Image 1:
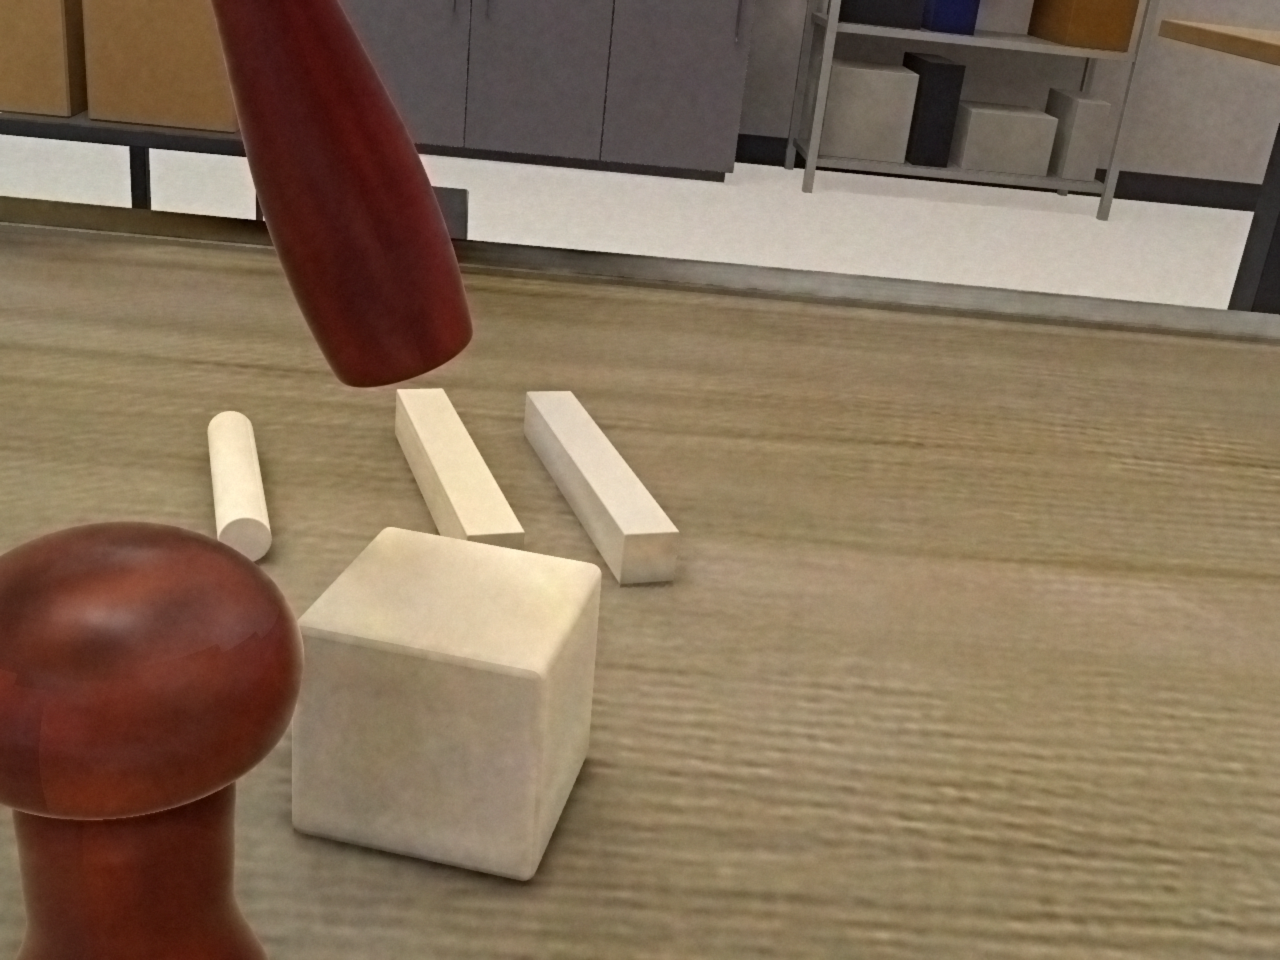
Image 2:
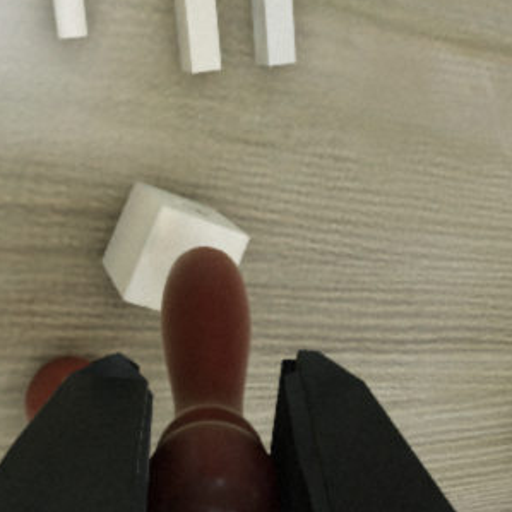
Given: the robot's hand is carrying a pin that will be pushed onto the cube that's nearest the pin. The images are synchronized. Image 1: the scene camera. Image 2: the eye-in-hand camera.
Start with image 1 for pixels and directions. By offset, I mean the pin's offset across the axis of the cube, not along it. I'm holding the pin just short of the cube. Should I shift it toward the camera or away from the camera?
I should shift it toward the camera.
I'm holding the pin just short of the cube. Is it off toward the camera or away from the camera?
It's off away from the camera.
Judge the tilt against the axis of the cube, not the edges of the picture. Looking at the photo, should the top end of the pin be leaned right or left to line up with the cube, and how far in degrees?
Right, 21°
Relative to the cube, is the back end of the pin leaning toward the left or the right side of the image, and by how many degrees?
Toward the left side, 21 degrees
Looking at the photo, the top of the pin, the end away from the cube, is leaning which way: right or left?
left
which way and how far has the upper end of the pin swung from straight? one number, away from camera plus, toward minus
-3°
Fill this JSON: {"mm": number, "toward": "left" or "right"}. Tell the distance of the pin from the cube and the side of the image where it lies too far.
{"mm": 7.2, "toward": "left"}
